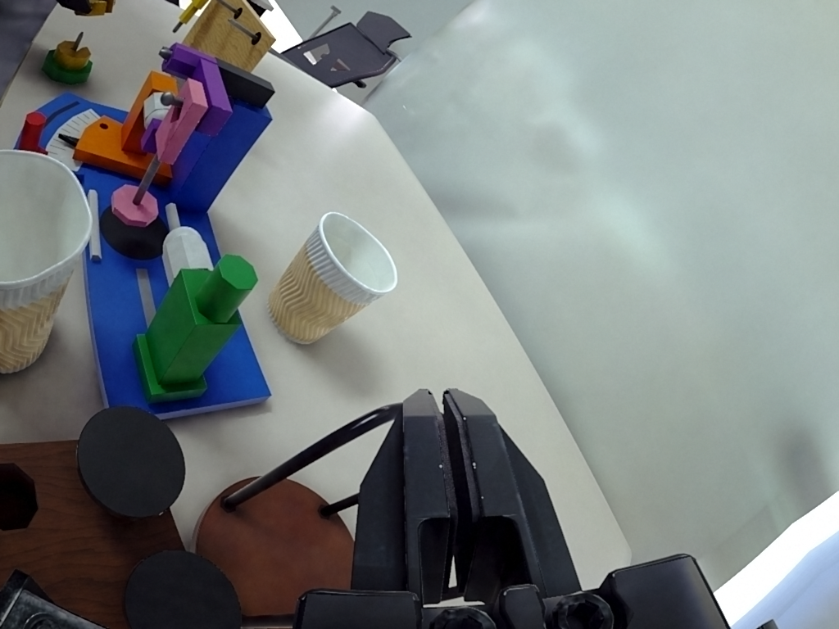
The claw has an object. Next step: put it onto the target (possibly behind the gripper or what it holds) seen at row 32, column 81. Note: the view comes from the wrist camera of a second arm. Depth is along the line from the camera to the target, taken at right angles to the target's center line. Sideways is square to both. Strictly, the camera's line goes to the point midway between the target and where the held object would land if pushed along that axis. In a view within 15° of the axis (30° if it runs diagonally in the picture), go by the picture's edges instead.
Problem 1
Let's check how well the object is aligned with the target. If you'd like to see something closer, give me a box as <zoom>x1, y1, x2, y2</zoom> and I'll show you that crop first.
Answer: <zoom>30, 0, 130, 100</zoom>
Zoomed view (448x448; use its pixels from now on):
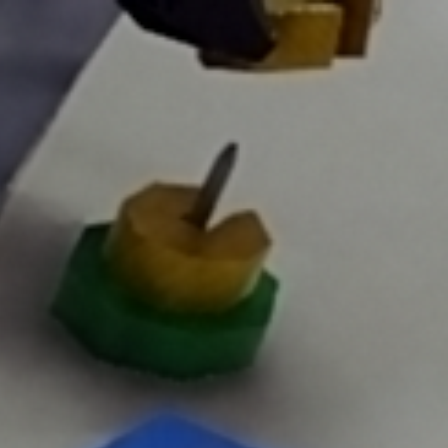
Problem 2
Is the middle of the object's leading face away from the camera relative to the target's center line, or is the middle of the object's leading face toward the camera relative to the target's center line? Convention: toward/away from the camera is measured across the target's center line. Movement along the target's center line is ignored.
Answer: toward
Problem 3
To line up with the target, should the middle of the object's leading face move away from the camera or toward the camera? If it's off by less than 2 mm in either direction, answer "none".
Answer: away
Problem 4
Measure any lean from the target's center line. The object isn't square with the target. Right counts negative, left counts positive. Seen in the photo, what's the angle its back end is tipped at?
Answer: 19°
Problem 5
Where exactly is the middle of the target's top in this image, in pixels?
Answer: [231, 147]
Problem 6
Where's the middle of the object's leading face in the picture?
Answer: [280, 57]
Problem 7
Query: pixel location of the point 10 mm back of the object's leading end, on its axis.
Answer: [288, 11]
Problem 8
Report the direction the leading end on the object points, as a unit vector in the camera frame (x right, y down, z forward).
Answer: [-0.42, 0.65, 0.63]
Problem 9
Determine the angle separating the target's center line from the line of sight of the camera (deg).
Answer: 68 degrees
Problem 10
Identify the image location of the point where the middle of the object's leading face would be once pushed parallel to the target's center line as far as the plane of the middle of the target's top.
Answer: [232, 155]
